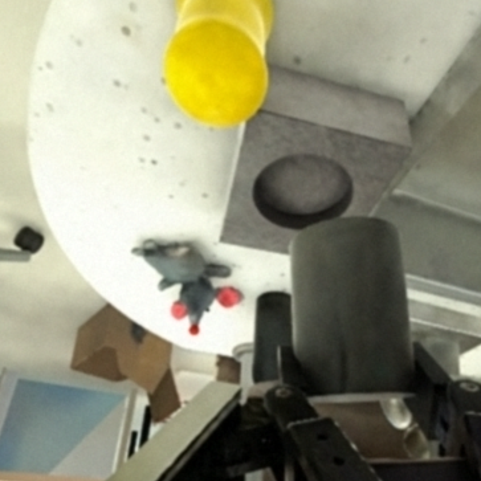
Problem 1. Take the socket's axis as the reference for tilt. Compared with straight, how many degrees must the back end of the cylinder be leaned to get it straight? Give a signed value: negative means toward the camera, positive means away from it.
-15°
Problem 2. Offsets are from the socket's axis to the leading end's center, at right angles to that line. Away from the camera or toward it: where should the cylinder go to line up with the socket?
Away from it
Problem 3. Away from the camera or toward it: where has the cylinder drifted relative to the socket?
Toward it
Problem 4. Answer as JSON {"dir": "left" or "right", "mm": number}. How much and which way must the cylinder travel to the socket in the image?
{"dir": "left", "mm": 16.9}
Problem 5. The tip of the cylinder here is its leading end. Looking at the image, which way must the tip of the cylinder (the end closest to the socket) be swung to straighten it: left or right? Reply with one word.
right
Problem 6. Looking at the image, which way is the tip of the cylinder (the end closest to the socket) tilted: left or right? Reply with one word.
left
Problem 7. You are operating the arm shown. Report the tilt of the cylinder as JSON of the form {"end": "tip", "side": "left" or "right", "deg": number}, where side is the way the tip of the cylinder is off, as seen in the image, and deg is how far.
{"end": "tip", "side": "left", "deg": 2}
